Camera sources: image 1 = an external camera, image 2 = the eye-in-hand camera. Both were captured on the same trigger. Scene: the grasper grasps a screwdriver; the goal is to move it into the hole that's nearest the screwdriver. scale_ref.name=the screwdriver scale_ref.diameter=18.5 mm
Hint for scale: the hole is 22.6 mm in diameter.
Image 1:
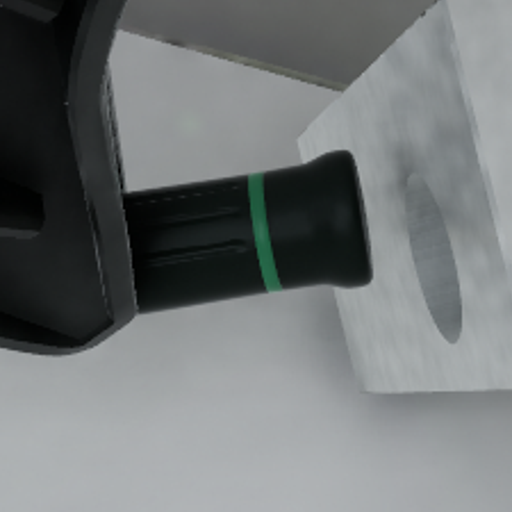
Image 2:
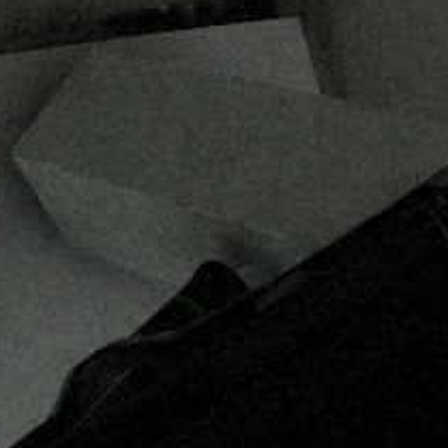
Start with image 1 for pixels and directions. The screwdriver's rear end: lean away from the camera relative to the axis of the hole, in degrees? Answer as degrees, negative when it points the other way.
+13
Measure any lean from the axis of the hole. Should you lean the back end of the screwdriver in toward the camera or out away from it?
toward
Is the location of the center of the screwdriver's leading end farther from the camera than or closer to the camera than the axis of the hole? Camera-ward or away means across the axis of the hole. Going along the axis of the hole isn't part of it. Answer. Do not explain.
farther
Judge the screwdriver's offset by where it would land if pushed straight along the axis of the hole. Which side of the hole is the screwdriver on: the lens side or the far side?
the far side
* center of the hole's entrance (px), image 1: (432, 258)
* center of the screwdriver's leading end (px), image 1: (366, 216)
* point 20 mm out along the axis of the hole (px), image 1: (283, 294)
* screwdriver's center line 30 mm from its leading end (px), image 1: (144, 251)
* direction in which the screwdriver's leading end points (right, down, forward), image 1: [0.99, -0.15, -0.07]
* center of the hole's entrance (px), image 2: (277, 293)
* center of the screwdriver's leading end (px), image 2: (233, 285)
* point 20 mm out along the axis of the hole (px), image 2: (239, 359)
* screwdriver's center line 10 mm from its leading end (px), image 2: (205, 312)
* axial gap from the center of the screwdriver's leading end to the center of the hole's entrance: 5.6 mm
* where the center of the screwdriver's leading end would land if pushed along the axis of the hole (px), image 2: (244, 267)
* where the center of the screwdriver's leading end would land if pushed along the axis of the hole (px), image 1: (405, 206)
